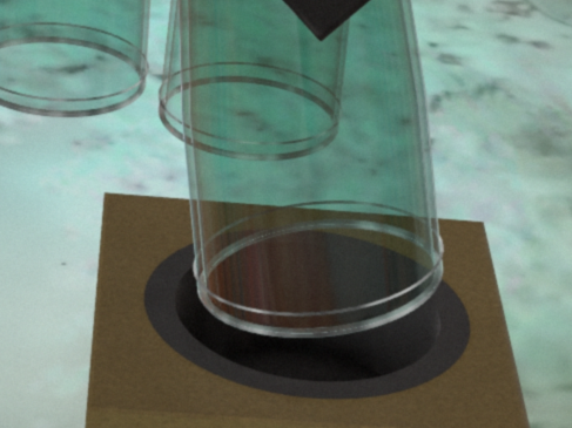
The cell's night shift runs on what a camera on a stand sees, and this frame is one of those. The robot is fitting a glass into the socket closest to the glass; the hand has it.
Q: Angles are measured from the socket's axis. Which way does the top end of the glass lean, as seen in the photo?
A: Left
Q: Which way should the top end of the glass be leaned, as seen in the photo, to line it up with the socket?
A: Right
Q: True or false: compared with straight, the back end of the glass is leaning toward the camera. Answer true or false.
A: false
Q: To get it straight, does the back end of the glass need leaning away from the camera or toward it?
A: Toward the camera
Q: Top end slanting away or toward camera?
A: away
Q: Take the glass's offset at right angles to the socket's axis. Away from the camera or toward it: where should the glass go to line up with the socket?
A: Away from it
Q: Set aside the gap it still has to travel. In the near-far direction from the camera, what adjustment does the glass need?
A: Move it farther from the camera.
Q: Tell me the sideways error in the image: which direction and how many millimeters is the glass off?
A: Right, 2.3 mm
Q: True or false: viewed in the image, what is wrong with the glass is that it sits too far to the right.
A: True
